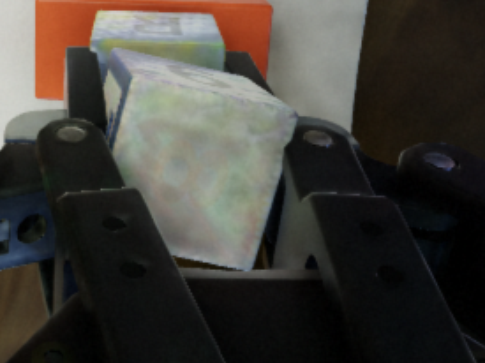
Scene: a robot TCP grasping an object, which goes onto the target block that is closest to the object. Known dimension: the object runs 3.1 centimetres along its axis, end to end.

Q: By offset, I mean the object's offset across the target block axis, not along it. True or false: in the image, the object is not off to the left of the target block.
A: True

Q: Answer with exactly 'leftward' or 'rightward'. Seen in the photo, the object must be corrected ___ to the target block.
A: leftward

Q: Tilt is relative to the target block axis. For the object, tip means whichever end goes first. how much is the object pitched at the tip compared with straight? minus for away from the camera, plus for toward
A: -5°

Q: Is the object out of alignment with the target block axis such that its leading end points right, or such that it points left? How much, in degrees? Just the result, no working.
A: left, 8°

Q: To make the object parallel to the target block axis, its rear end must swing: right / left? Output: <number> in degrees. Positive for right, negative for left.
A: -8

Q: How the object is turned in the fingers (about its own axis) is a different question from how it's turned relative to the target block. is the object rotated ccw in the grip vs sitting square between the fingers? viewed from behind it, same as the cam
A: no

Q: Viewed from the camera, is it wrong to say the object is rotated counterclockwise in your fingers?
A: Yes

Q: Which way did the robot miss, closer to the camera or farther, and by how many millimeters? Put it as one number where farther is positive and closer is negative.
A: +1.8 mm

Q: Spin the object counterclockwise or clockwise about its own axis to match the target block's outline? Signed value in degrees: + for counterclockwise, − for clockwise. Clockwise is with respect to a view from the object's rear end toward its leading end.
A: 14

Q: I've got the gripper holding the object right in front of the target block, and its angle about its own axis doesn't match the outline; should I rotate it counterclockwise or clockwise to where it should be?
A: Rotate it 14° counterclockwise.
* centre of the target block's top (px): (154, 105)
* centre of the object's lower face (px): (161, 128)
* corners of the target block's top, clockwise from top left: (89, 39), (227, 43), (218, 169), (87, 163)
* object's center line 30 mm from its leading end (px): (192, 177)
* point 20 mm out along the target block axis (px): (158, 141)
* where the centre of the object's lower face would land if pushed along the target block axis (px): (160, 112)
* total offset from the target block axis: 2.1 mm
